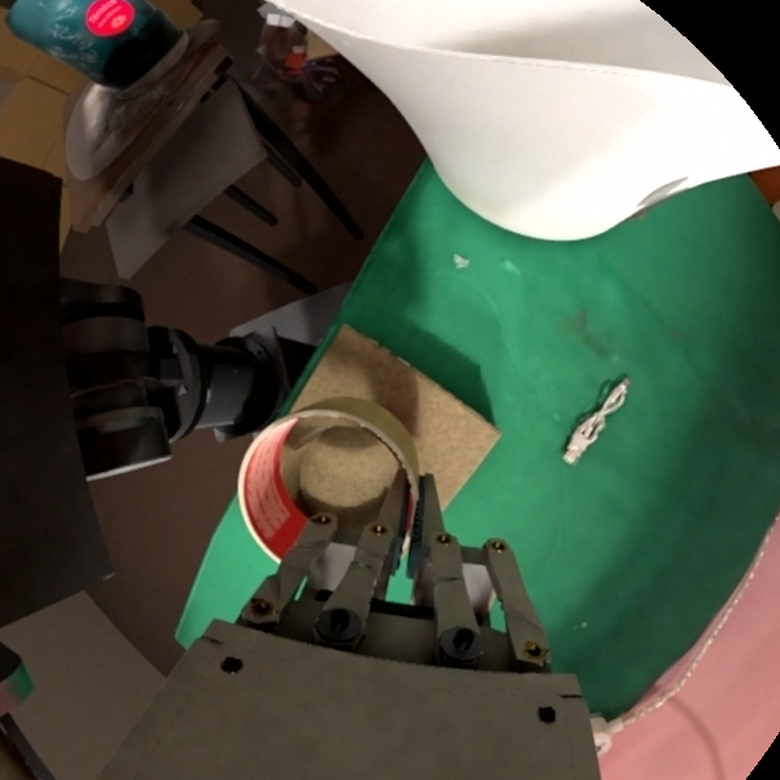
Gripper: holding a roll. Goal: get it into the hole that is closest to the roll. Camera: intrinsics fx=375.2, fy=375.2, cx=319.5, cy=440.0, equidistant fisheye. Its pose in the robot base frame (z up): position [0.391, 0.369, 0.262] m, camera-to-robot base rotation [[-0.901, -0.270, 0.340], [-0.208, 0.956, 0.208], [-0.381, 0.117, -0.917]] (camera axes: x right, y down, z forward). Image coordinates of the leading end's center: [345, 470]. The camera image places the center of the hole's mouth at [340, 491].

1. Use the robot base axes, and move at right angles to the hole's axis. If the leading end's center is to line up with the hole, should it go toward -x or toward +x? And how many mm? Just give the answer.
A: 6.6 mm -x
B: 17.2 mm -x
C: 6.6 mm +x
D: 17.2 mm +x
C

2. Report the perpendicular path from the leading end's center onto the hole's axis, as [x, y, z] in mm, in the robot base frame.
[6.6, 21.7, 0.0]

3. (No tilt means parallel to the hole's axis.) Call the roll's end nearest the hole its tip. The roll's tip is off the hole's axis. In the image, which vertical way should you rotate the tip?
Down

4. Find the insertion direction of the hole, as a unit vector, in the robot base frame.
[0.00, 0.00, -1.00]

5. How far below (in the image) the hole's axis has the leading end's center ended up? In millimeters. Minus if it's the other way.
-19.6

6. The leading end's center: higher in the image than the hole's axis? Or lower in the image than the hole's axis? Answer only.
Higher

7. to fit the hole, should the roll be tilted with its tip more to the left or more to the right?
right

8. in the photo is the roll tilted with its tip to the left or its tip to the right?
left

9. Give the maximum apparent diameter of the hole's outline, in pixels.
131 px

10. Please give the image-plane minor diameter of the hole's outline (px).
120 px

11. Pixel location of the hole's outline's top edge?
[340, 425]

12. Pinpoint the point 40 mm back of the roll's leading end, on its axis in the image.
[328, 496]

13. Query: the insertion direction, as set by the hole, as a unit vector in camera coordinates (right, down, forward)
[0.38, -0.12, 0.92]

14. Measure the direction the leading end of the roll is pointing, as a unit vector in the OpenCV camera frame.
[0.25, -0.22, 0.94]

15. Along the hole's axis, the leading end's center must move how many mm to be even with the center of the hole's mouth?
24.3 mm

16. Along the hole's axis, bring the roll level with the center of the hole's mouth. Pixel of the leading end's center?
[357, 462]

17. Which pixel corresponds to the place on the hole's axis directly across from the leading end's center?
[325, 502]
